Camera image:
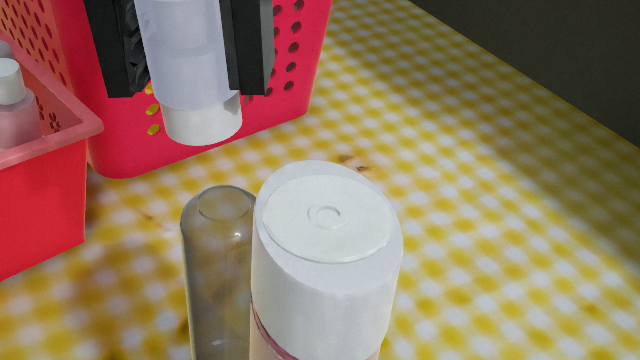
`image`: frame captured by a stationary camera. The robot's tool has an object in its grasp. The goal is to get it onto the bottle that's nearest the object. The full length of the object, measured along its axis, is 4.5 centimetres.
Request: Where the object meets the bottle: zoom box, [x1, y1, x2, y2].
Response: [20, 0, 330, 310]
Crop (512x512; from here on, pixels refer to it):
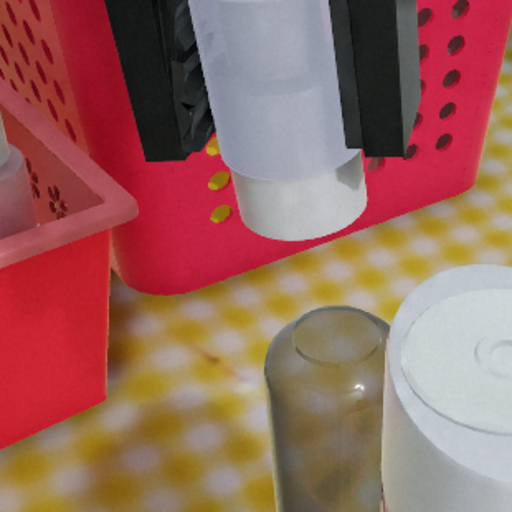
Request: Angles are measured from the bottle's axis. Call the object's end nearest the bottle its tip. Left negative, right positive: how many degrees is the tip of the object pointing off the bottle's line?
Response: 6.2°
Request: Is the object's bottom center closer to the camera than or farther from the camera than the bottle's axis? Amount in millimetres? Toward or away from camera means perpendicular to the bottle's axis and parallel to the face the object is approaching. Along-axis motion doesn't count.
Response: Closer, 1 mm
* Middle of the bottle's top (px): (337, 332)
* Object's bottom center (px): (304, 203)
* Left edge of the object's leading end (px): (240, 210)
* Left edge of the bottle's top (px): (291, 334)
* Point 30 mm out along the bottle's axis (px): (334, 211)
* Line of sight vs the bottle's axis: 49.1°
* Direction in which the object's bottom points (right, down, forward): [0.03, 0.78, 0.63]
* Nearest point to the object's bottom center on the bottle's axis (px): (334, 201)
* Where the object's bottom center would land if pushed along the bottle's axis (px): (309, 335)
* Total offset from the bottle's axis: 6 mm
